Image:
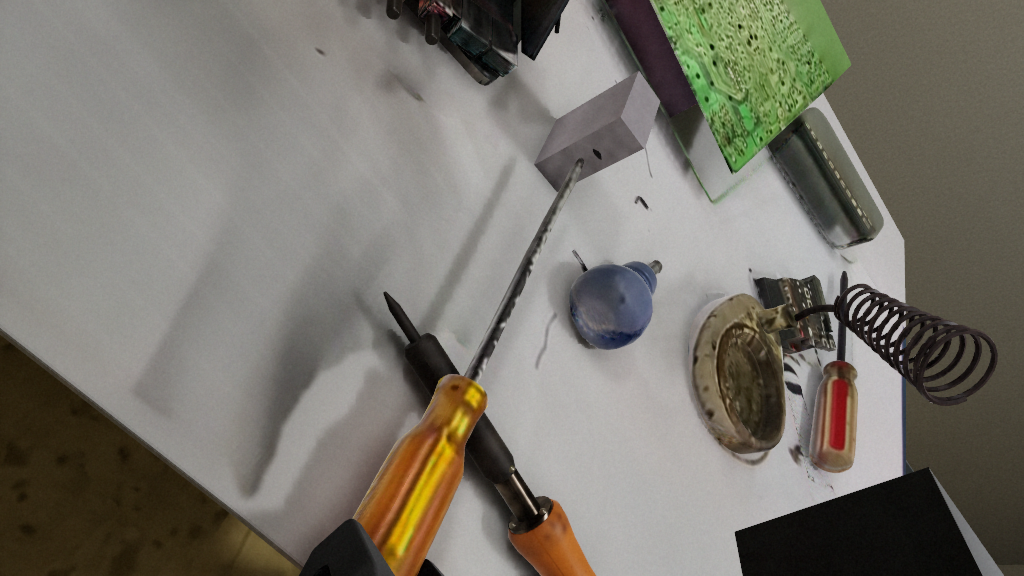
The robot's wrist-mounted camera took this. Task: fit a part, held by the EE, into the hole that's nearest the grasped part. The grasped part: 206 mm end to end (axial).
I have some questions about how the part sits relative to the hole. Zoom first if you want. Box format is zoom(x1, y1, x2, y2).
zoom(520, 120, 620, 220)
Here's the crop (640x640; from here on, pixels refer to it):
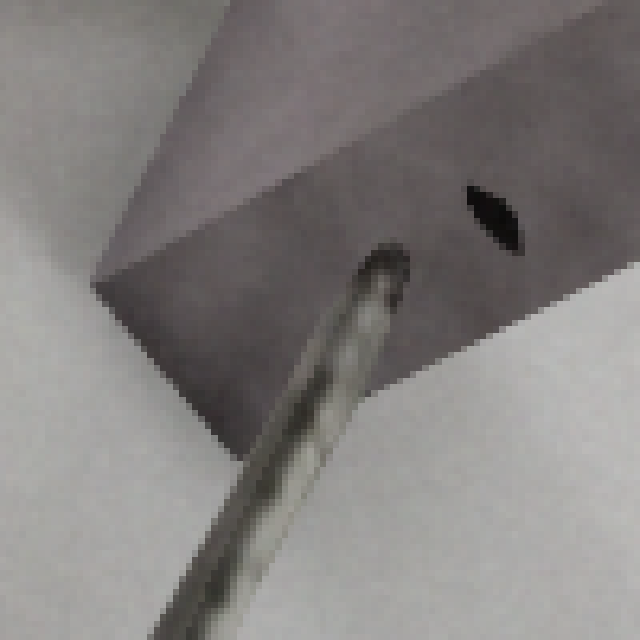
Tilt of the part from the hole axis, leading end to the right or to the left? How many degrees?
right, 3°
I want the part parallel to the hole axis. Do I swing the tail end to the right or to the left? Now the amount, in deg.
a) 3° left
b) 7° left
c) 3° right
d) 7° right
c
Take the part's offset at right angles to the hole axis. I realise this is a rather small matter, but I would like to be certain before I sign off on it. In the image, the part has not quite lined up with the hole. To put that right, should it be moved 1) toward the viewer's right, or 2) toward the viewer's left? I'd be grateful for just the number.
1
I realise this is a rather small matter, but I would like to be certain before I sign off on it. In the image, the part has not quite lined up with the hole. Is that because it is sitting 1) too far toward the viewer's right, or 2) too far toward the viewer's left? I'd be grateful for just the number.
2
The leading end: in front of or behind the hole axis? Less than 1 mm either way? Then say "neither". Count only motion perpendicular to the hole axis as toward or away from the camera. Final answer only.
behind
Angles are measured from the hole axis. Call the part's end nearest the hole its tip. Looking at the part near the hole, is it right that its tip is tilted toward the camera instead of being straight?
Yes
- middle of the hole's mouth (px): [497, 218]
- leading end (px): [397, 249]
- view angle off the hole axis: 36°
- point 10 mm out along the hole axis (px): [463, 302]
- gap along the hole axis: 4.9 mm
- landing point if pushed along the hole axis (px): [414, 209]
